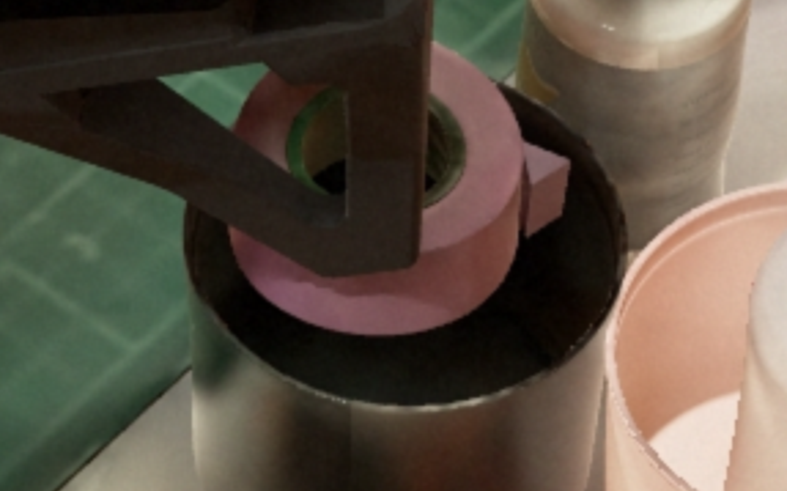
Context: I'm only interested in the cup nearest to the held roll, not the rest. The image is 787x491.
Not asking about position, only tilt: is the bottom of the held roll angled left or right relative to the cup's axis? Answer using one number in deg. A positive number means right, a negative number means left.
-1
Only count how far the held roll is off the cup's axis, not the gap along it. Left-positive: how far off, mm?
4.9 mm
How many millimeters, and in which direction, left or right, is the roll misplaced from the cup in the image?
4.9 mm, left
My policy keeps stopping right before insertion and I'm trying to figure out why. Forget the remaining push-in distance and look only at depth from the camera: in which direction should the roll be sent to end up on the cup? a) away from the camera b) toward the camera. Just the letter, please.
a
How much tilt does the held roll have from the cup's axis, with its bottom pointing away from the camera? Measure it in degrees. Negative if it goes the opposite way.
1
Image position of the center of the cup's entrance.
(405, 231)
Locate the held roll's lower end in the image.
(373, 220)
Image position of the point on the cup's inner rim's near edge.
(396, 405)
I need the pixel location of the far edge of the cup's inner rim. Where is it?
(414, 67)
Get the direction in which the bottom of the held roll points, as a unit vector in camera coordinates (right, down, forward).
[-0.07, 0.61, 0.79]
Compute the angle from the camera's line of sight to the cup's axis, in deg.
38 degrees
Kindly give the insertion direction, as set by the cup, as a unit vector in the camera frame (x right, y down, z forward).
[-0.05, 0.63, 0.77]
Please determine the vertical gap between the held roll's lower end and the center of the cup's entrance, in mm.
4.4 mm
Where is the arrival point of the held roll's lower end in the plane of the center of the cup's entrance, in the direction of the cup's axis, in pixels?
(372, 239)
